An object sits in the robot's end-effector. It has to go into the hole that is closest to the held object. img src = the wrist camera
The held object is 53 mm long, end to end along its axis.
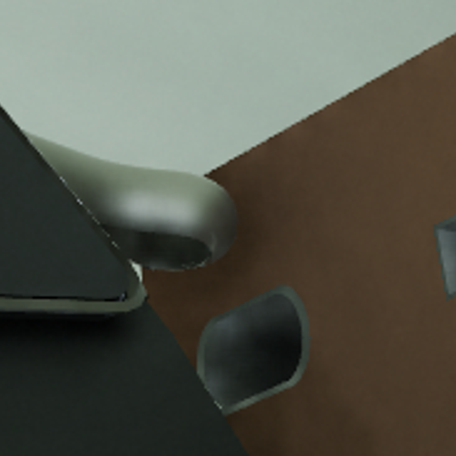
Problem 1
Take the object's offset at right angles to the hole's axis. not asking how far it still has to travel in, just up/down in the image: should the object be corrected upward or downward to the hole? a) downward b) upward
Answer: a

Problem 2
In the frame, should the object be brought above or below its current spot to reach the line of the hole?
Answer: Below

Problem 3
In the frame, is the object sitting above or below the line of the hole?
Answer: Above

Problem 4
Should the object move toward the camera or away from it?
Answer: toward

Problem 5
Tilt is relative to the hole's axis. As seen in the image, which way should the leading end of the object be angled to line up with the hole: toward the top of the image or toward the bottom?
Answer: top
